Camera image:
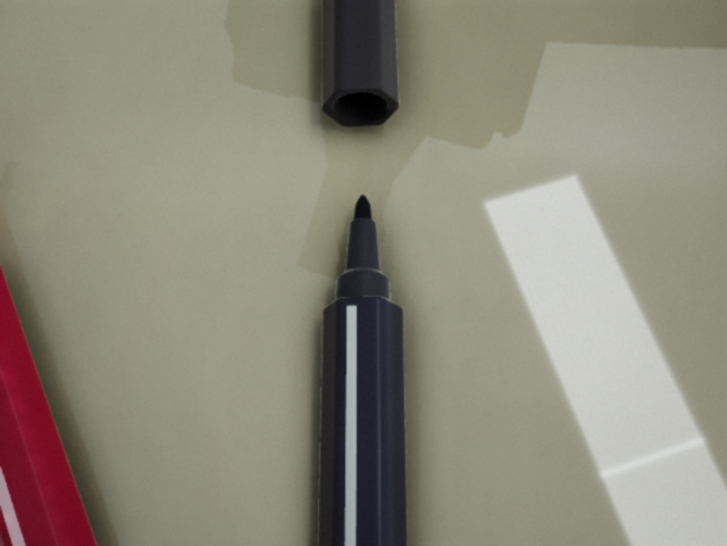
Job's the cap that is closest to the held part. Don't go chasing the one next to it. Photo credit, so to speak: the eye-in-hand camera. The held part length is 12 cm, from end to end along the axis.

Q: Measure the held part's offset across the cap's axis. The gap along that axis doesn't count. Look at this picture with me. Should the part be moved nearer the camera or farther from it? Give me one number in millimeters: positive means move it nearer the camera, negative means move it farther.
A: +2 mm

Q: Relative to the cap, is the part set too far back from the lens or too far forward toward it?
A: Too far back from the lens, 2 mm.
